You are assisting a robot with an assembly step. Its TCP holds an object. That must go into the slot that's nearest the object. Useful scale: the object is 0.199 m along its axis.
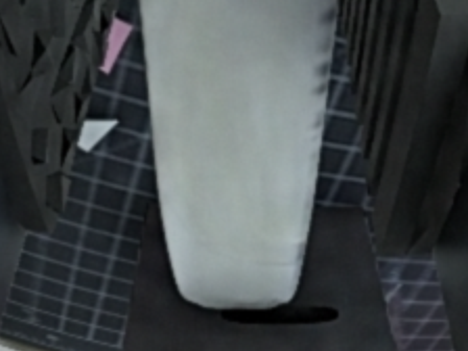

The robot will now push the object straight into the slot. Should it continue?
Not yet. Tilt the object's rear end 15 deg away from the viewer, pivoting on its leading end. Shift the object 0.9 cm to the right and 0.1 cm away from the viewer. Then push it straight in.
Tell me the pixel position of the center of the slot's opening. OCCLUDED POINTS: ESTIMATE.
(279, 315)
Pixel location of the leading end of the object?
(237, 306)
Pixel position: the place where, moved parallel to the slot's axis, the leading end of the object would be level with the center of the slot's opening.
(236, 314)
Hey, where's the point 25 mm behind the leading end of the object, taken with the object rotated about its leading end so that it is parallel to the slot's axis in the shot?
(240, 234)
